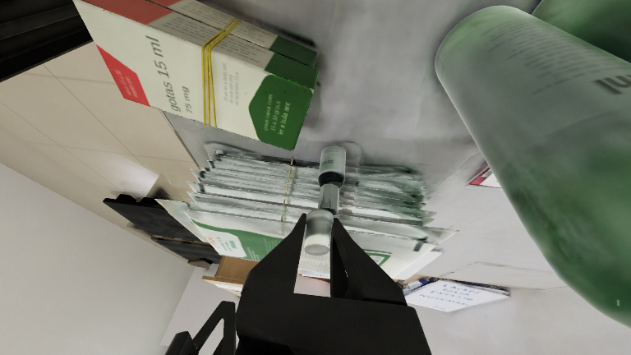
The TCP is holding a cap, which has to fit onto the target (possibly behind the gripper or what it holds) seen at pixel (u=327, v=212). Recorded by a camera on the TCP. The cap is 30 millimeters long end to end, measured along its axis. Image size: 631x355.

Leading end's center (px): (319, 216)
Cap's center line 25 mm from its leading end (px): (317, 244)
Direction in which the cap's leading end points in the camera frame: [0.09, -0.66, 0.74]
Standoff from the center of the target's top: 0.48 cm
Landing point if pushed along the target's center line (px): (320, 211)
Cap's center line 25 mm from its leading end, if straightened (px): (316, 247)
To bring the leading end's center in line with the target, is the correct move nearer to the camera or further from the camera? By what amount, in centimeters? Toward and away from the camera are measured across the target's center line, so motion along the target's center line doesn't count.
Nearer, 0.02 cm
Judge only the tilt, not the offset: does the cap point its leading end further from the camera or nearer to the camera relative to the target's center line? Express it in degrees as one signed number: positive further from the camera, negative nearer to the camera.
+10
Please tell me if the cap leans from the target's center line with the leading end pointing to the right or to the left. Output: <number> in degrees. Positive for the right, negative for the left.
-1
